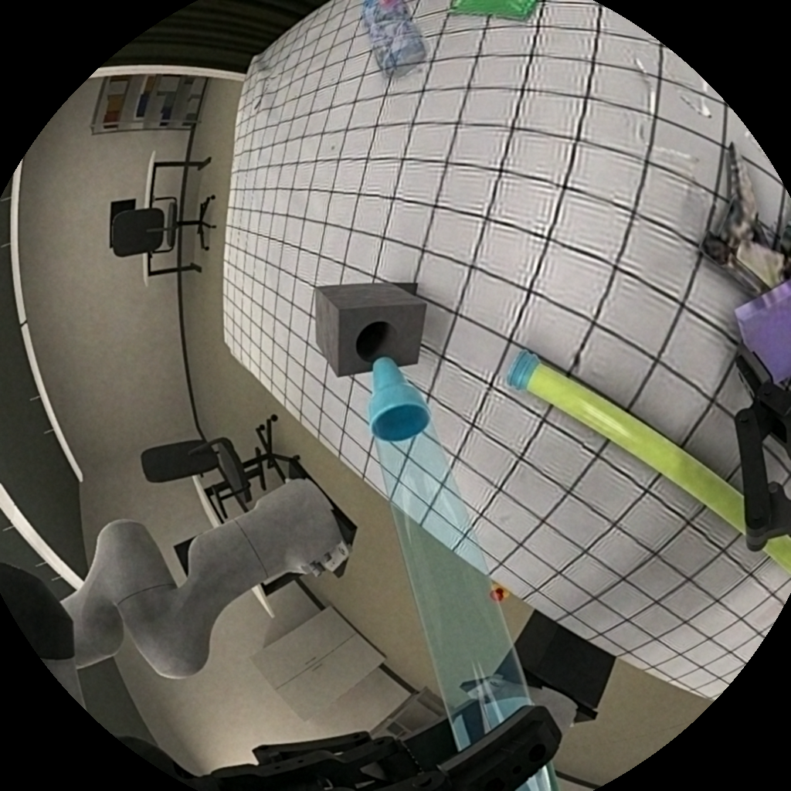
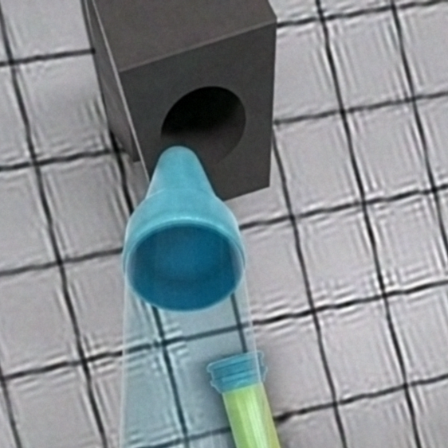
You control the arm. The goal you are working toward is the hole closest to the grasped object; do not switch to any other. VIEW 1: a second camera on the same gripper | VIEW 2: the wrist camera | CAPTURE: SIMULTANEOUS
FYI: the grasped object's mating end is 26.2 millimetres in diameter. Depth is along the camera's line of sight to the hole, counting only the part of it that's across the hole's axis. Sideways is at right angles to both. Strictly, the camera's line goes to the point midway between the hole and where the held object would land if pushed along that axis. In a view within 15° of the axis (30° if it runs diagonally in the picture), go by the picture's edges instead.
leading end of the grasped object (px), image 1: (383, 364)
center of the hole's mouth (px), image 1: (377, 342)
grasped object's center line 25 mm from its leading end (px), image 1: (392, 394)
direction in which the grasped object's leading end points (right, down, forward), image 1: [-0.23, -0.72, 0.66]
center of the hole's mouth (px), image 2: (203, 131)
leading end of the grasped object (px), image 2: (178, 165)
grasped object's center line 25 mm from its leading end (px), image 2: (181, 218)
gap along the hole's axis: 0.0086 m
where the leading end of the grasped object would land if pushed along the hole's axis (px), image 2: (171, 144)
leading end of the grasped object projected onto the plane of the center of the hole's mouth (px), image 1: (377, 357)

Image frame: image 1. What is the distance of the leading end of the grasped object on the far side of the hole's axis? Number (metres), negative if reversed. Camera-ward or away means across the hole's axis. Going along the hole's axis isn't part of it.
0.0086

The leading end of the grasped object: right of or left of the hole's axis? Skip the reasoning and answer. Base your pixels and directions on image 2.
left
